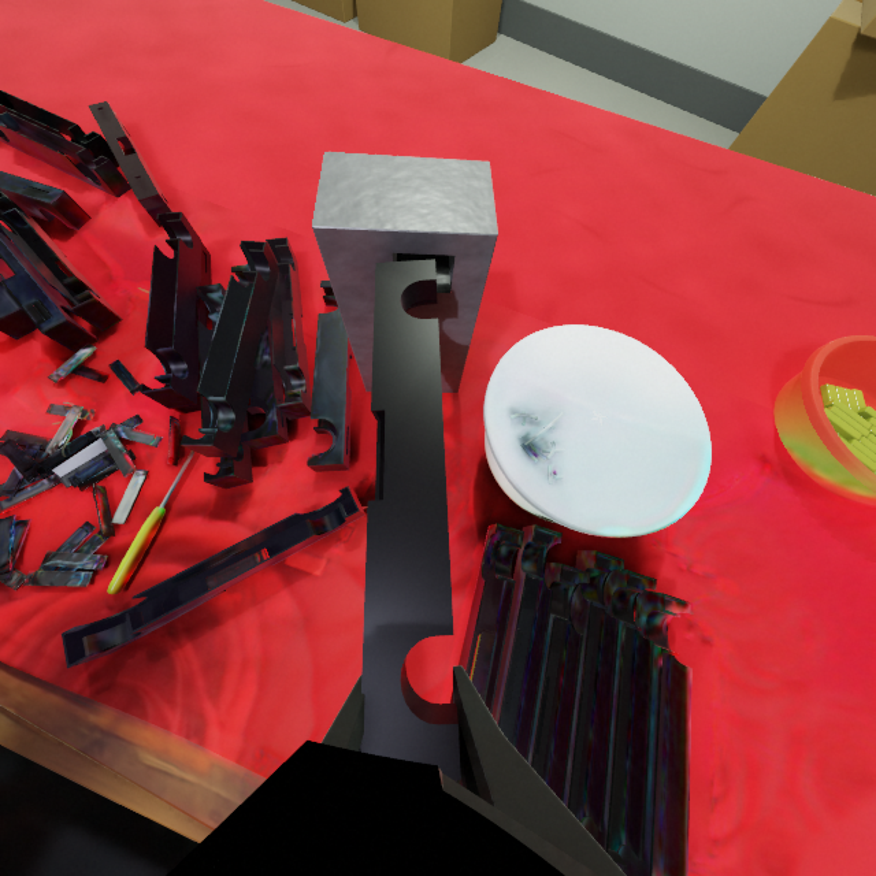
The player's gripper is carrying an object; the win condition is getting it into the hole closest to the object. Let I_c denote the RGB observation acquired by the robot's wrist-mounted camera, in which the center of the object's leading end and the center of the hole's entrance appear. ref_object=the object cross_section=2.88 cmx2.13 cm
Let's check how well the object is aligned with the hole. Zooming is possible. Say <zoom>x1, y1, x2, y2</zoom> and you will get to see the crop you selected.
<zoom>330, 190, 650, 510</zoom>
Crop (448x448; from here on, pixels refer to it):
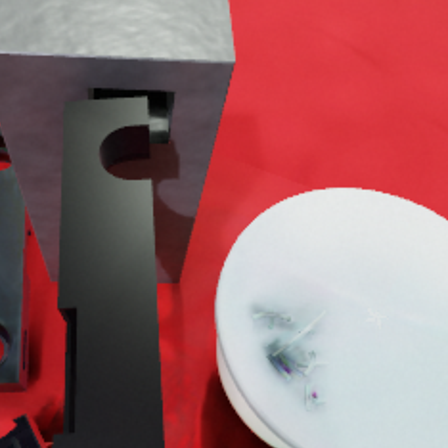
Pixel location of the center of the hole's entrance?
[130, 118]
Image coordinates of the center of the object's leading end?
[109, 124]
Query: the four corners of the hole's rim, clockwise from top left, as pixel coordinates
[87, 87], [175, 91], [168, 144], [91, 141]
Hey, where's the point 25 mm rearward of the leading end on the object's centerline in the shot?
[110, 179]
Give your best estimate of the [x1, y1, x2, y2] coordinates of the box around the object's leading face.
[64, 96, 149, 148]
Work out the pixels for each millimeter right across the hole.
2.5
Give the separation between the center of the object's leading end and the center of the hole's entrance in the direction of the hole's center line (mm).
11.4
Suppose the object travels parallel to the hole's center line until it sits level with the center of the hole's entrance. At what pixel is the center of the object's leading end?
[110, 101]
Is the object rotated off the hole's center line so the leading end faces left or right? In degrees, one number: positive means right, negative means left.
-1
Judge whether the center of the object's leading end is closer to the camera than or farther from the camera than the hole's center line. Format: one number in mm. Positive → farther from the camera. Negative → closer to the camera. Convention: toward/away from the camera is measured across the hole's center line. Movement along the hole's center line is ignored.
-7.2
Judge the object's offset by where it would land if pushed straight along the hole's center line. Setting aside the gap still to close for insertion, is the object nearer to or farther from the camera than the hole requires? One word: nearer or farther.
nearer
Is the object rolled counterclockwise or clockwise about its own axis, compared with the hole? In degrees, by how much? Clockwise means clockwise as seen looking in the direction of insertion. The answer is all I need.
5 degrees counterclockwise
